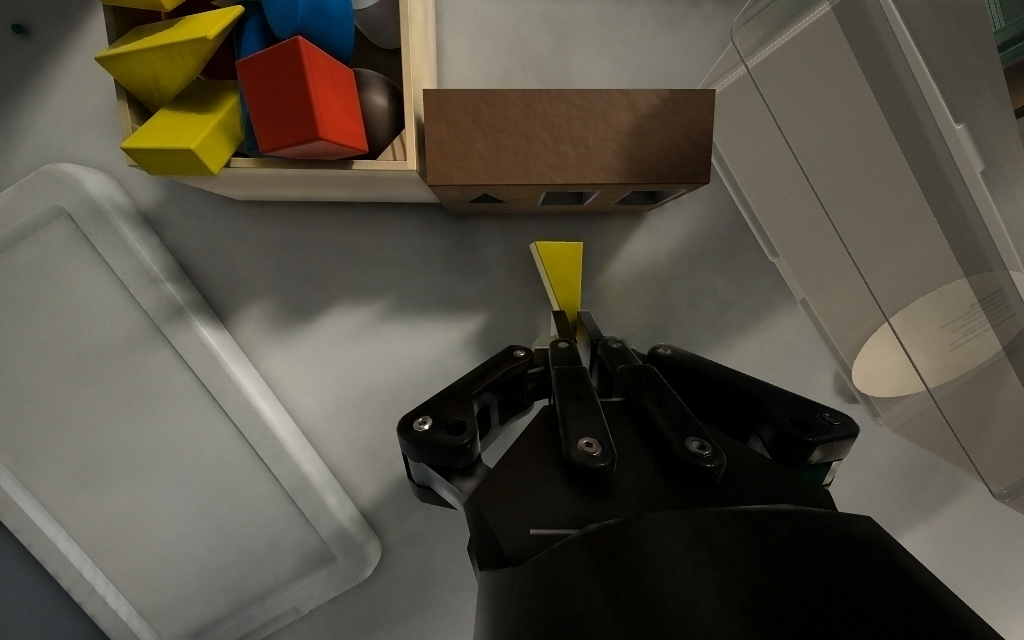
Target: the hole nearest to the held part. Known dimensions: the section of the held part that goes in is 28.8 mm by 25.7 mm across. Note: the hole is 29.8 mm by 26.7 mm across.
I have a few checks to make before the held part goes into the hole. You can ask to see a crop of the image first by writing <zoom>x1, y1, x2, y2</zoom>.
<zoom>440, 160, 640, 360</zoom>
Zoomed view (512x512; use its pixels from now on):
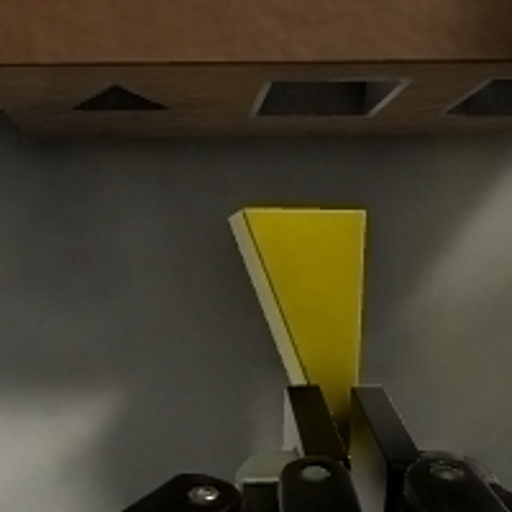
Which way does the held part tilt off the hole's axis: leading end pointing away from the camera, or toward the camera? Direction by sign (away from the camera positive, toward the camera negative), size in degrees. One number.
-2
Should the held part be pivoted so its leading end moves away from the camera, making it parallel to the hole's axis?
yes
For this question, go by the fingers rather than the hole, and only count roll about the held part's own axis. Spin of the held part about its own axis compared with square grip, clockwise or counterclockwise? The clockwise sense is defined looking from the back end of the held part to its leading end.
clockwise
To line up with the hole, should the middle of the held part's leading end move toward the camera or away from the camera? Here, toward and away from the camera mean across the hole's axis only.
away
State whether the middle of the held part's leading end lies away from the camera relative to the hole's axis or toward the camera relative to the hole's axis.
toward
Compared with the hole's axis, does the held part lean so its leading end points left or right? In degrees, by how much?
right, 2°
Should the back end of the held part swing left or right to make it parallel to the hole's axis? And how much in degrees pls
right, 2°
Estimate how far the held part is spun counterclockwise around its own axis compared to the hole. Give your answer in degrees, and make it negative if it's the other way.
-1
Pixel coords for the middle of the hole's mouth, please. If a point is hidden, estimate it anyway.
[323, 100]
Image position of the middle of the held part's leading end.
[292, 213]
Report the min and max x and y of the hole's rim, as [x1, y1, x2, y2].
[255, 80, 404, 117]
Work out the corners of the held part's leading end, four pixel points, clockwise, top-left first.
[228, 217], [242, 208], [366, 209], [334, 218]
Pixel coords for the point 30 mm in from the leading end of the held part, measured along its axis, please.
[287, 350]
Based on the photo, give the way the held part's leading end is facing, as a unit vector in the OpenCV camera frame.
[0.01, -0.98, -0.18]
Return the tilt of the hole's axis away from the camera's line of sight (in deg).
76°
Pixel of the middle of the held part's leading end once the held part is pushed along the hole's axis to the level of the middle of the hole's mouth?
[292, 95]
